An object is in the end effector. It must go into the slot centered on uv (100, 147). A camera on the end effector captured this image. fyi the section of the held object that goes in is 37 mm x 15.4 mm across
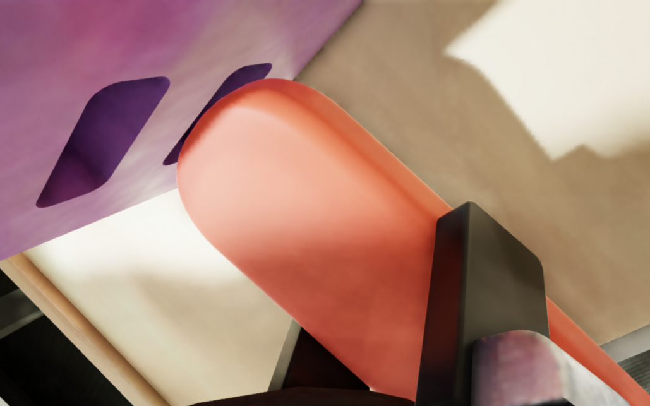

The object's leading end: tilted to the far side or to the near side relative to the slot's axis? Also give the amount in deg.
near side, 5.1°
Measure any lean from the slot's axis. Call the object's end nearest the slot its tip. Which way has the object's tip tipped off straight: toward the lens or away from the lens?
Toward the lens, by 5.1°.
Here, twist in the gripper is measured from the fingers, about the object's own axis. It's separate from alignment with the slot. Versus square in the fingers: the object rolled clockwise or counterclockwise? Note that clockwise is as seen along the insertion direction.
clockwise
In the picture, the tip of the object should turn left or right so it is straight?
right
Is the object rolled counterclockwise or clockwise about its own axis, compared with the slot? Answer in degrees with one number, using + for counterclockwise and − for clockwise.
-4.5
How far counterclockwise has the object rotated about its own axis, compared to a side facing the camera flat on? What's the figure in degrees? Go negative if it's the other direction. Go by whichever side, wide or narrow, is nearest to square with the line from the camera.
33.0
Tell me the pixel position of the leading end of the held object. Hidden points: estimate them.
(205, 120)
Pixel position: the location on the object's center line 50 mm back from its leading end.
(391, 288)
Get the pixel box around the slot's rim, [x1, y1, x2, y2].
[38, 76, 169, 207]
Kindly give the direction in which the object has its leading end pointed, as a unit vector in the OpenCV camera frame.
[-0.73, -0.65, -0.22]
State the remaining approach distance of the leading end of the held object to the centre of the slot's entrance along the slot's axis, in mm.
7.8 mm
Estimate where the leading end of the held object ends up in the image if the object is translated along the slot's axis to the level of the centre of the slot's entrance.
(178, 85)
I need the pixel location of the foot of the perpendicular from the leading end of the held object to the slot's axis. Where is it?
(127, 181)
